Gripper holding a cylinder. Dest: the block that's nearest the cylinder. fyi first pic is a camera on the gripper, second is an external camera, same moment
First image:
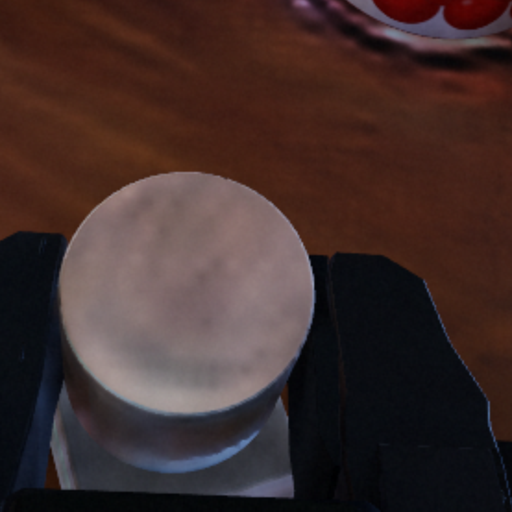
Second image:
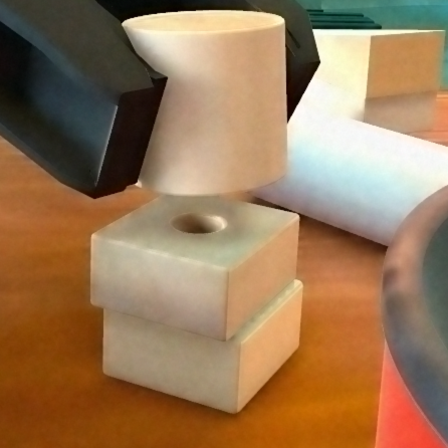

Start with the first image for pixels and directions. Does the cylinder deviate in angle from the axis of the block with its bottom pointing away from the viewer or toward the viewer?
Away
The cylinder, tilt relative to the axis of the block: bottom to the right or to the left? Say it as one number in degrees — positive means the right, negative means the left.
-1
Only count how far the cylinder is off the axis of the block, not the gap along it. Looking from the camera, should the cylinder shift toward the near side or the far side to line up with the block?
Near side
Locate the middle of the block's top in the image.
[171, 404]
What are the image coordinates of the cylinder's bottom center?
[175, 361]
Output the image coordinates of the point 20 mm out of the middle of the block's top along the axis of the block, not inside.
[177, 348]
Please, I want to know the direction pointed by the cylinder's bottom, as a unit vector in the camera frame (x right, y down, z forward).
[-0.15, 0.50, 0.85]
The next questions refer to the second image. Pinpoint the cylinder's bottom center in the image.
[209, 173]
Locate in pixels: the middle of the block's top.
[200, 223]
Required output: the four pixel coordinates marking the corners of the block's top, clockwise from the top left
[87, 234], [175, 185], [302, 213], [230, 269]
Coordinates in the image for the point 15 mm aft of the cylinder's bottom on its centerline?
[206, 96]
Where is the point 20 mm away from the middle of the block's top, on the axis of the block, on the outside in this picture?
[203, 124]
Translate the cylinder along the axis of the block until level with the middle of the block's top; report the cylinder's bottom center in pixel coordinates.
[207, 226]
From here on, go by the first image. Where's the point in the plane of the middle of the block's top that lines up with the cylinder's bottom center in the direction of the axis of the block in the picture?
[172, 390]
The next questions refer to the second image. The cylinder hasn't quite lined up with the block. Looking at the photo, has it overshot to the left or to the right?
It has overshot to the right.
